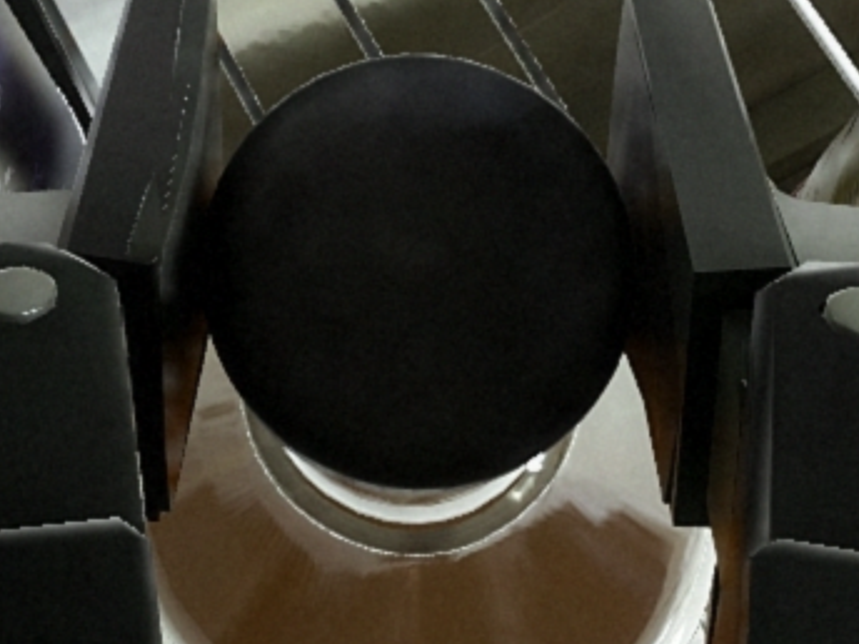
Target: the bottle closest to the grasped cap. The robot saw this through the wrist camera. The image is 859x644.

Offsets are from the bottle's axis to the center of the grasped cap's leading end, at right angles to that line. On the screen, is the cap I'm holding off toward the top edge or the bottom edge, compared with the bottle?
top

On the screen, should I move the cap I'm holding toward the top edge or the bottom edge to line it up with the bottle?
bottom

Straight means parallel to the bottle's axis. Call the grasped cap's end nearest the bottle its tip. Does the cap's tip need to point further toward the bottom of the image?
Yes
